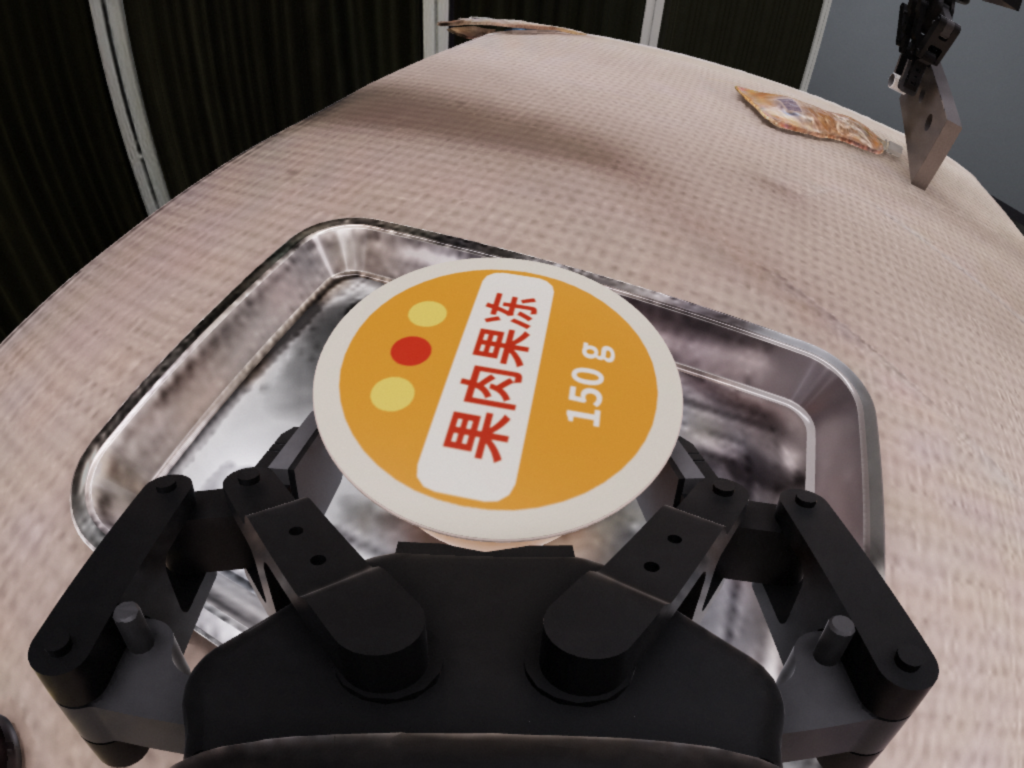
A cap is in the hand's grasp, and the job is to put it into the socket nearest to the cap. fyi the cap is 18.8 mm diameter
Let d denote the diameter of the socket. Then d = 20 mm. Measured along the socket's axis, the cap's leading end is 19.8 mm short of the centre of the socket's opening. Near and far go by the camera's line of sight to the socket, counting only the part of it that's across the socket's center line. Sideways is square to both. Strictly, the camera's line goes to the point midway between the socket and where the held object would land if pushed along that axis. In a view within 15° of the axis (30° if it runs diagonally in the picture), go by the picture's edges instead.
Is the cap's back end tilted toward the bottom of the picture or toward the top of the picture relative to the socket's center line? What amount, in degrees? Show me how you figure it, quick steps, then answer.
Leading end at (906, 87)
20 mm back along its center line: (891, 80)
If it were straight, that would be at (890, 80)
The difference has a component of 0.5 px toward the top of the picture
At about 0.84 px/mm, that's 0.5 / 0.84 = 0.6 mm
Its back end leans asin(0.6 / 20) = 2° that way, so its leading end points toward the bottom of the picture
So: Up, 2°
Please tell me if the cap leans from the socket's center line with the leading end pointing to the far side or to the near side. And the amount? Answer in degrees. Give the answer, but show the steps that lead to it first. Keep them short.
If it were straight, the cap would be seen about 76° from end-on
It's seen about 67° from end-on
Its back end leans 76 - 67 = 9° to the near side, so its leading end points to the far side
So: Far side, 9°
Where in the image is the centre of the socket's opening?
(922, 94)
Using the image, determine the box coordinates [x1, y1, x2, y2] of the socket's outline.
[918, 87, 925, 102]
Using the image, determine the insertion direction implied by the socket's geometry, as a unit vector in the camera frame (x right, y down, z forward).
[0.89, 0.37, -0.26]
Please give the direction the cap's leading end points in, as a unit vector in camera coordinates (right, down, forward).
[0.95, 0.29, -0.13]
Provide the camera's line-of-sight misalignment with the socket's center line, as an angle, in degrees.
74°
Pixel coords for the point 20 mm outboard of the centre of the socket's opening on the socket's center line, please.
(906, 87)
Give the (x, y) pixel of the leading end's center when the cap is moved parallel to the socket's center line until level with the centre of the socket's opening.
(921, 95)
